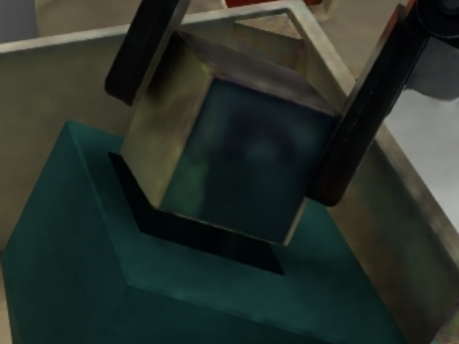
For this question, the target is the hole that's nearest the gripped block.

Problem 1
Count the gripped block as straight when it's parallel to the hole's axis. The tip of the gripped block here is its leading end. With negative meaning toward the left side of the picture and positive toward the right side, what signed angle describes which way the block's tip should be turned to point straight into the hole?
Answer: -5°

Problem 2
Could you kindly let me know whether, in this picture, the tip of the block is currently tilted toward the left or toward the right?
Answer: The tip is tilted toward the right.

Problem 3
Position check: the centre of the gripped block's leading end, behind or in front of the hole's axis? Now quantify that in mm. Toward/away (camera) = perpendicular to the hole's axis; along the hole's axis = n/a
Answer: 3.1 mm in front

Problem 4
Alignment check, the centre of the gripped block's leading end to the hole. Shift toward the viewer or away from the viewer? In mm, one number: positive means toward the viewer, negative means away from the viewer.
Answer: -3.1

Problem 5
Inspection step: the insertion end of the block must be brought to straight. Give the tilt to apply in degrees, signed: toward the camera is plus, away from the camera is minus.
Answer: -6°

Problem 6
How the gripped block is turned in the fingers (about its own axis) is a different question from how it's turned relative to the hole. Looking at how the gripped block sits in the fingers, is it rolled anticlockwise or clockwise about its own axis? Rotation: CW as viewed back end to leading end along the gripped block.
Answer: anticlockwise

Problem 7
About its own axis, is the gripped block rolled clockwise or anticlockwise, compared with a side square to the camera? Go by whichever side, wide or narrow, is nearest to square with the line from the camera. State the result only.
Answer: anticlockwise

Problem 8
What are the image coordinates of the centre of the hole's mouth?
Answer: [194, 212]

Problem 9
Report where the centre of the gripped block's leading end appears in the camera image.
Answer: [201, 199]

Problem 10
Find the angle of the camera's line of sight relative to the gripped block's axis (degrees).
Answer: 75

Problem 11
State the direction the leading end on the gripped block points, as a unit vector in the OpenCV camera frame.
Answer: [-0.39, 0.88, 0.29]

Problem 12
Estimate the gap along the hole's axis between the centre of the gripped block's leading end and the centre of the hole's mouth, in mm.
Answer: 4.2

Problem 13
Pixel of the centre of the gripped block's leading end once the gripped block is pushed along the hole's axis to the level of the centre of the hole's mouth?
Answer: [191, 217]
